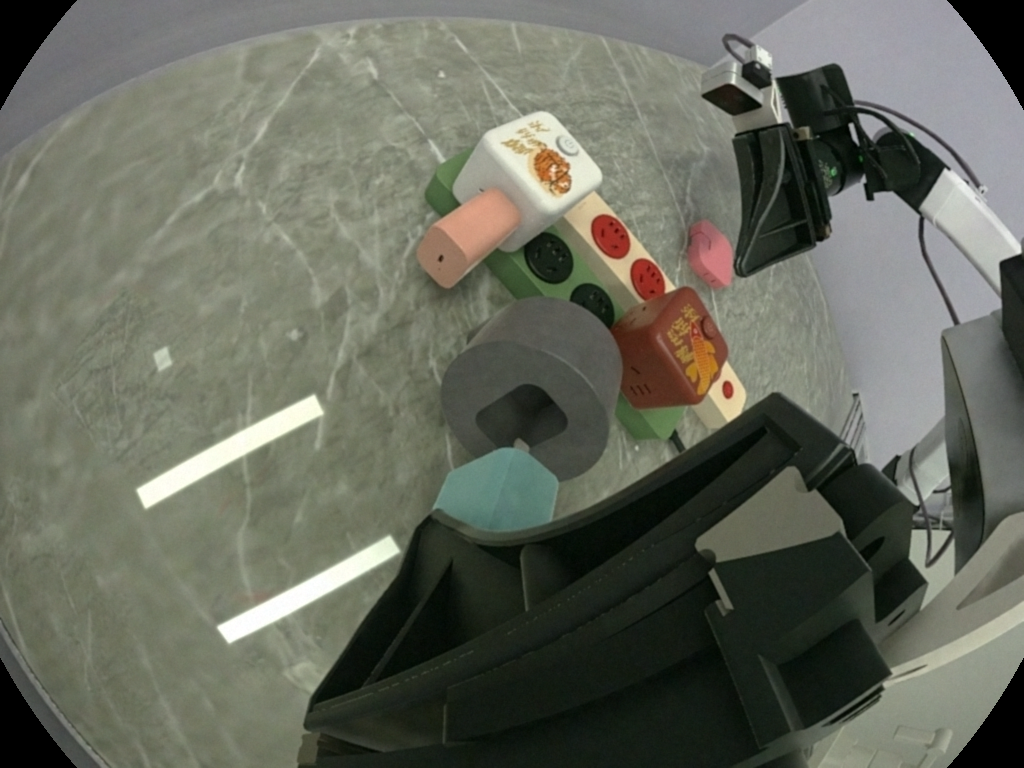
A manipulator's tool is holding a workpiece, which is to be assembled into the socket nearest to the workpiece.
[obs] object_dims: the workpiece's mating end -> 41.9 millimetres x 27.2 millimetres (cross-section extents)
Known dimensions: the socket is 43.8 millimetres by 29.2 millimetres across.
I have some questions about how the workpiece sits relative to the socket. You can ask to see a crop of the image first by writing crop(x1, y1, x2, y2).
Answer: crop(330, 310, 620, 600)
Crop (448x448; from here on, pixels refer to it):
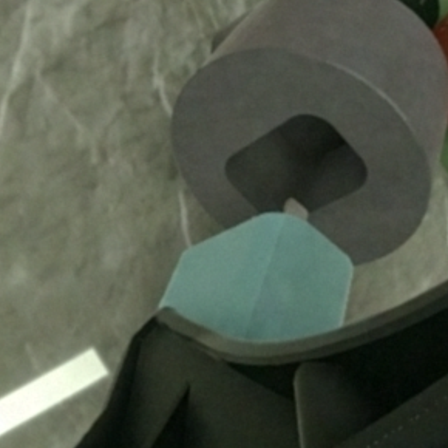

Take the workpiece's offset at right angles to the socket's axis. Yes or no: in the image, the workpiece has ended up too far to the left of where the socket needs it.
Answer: No

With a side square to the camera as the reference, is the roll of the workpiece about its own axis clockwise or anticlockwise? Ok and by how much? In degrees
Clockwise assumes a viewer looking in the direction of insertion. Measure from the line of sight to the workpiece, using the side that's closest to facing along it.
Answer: 33° clockwise

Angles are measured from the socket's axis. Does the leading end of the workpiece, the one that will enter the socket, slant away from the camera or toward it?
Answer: toward

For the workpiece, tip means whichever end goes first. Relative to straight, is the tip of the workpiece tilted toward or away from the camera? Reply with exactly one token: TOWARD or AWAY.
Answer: TOWARD

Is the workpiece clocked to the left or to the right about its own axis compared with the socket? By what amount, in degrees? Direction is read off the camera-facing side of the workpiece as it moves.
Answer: 1° right

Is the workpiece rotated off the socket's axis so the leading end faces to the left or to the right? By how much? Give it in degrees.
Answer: 7° left

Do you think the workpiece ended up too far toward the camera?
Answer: Yes
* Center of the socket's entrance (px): (292, 172)
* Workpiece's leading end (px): (280, 212)
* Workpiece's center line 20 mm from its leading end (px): (259, 277)
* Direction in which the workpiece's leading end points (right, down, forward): [0.24, -0.64, 0.73]
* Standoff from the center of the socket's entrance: 27 mm
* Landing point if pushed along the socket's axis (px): (312, 149)
